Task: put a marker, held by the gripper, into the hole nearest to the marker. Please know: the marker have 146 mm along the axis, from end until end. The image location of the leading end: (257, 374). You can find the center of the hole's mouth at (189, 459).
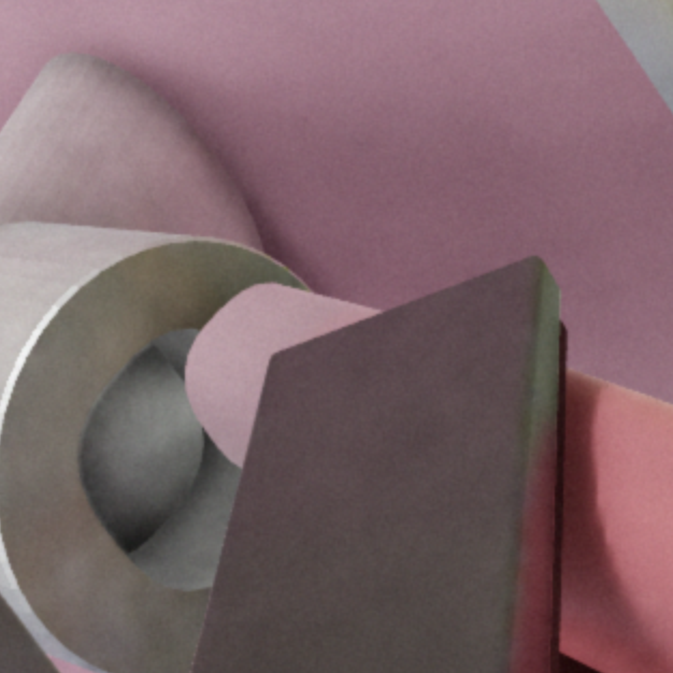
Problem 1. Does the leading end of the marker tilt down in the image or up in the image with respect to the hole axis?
up
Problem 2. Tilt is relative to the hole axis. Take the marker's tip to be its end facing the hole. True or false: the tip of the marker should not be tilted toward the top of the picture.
True
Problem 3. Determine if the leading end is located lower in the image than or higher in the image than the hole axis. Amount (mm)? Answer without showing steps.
higher, 8.2 mm
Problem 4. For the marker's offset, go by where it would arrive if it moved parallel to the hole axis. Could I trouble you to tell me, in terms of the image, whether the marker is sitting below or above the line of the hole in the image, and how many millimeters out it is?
Above, 8.2 mm
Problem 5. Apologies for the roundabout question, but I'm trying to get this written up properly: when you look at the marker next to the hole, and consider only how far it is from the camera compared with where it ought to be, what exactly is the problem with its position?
It's too close to the camera
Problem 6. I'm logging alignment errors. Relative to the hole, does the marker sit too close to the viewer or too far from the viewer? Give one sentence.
It sits too close to the viewer.
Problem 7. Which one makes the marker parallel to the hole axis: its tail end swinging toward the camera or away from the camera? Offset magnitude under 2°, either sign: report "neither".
neither
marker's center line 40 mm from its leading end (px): (540, 495)
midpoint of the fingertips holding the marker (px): (498, 468)
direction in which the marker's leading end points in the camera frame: [-0.55, -0.03, 0.84]
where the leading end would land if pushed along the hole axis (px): (176, 361)
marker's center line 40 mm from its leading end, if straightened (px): (555, 426)
